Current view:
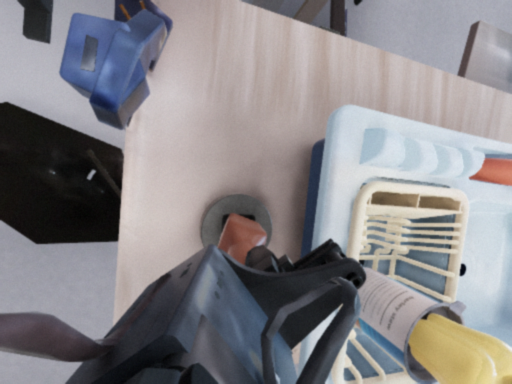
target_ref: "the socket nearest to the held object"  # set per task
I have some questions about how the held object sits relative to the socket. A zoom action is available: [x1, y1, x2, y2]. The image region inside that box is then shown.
[180, 160, 310, 290]
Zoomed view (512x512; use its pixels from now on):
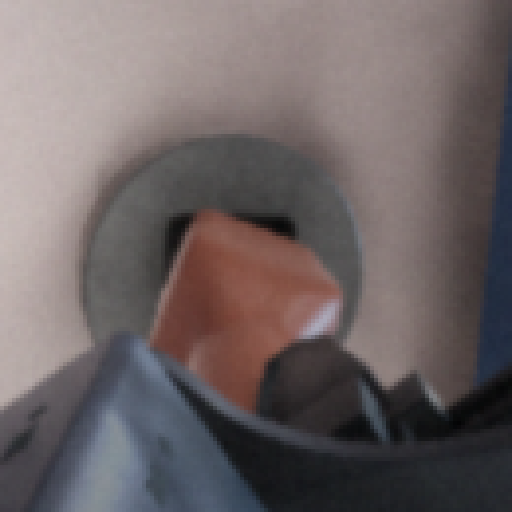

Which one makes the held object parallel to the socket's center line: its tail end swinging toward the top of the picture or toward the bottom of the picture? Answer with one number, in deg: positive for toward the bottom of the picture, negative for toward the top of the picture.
-2

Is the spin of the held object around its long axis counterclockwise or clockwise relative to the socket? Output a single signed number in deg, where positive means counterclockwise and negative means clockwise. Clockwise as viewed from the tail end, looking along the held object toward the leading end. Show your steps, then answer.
Across its leading end, its midline runs from (174, 262) to (297, 309)
Matched to the socket, that would run from (169, 282) to (302, 289)
So it's rolled about 18° clockwise
=> -18

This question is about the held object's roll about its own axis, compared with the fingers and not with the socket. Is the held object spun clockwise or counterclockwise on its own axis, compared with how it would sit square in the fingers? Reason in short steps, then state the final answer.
Across its leading end, its midline runs from (174, 262) to (297, 309)
Square in the fingers, that would run from (198, 232) to (274, 338)
So it's rolled about 33° counterclockwise
=> counterclockwise

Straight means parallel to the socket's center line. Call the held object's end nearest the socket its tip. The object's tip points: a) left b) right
b

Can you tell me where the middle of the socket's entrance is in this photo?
(230, 279)

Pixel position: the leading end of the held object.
(236, 285)

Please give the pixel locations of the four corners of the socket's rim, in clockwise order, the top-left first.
(167, 212), (298, 215), (289, 342), (159, 344)

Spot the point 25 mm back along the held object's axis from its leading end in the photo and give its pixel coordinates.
(238, 317)

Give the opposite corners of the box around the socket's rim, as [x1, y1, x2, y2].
[159, 212, 298, 344]

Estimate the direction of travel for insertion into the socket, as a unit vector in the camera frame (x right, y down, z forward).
[-0.31, -0.06, 0.95]

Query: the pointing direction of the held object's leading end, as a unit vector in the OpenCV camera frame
[-0.08, -0.11, 0.99]

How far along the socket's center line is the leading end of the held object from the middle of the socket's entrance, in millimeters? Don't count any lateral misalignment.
Unclear at this size: about 0 to 25 mm. A closer look would help.

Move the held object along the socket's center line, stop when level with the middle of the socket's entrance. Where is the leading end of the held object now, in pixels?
(229, 279)

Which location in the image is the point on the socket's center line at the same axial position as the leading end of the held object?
(237, 285)
